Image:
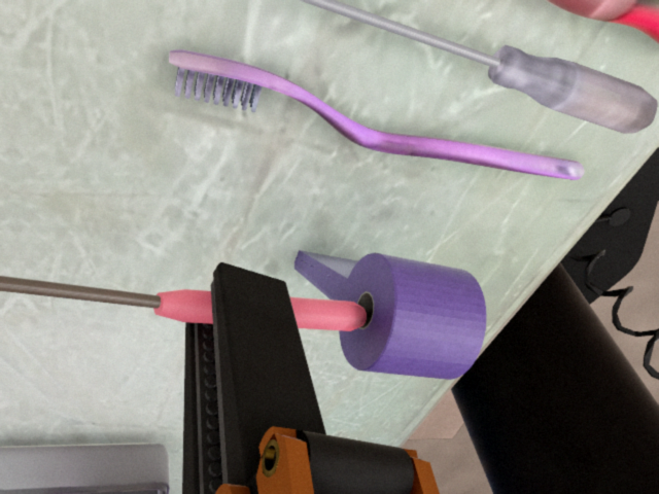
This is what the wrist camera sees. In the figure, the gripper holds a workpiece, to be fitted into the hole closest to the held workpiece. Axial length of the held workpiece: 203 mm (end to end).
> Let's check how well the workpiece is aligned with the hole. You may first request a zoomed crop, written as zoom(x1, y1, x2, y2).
zoom(250, 240, 410, 400)
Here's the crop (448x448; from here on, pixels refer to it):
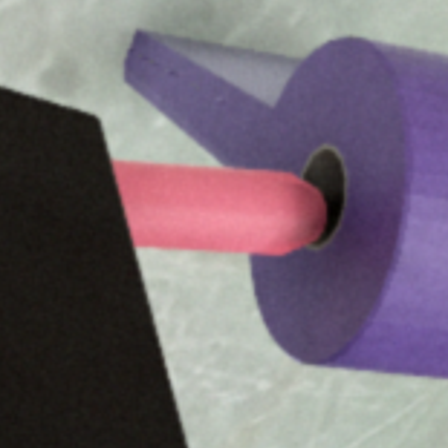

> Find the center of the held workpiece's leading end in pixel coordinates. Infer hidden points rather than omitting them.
(307, 215)

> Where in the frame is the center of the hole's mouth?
(320, 197)

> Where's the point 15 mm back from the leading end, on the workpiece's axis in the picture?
(212, 207)

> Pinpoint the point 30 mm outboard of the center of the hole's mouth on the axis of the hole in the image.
(93, 164)

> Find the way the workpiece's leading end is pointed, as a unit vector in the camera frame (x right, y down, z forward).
[0.75, 0.14, 0.64]

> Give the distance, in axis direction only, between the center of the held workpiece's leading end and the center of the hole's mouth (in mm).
2.9

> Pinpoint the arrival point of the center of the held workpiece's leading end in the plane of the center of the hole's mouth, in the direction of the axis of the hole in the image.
(328, 218)

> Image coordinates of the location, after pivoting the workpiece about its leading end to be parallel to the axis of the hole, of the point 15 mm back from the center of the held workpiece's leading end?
(194, 199)

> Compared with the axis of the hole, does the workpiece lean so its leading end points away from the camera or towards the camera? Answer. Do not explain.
away

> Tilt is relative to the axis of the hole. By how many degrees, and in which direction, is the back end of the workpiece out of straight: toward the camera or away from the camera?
16°, toward the camera

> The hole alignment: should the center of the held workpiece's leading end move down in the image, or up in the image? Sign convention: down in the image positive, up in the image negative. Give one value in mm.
-2.3

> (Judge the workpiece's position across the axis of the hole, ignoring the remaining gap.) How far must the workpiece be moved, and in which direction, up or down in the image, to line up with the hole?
2.3 mm up

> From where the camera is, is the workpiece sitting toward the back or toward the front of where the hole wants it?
front

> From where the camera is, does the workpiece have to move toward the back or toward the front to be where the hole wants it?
back

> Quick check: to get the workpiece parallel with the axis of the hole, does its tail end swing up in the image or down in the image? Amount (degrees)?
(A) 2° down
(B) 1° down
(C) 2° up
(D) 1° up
C

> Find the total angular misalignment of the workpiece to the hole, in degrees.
17
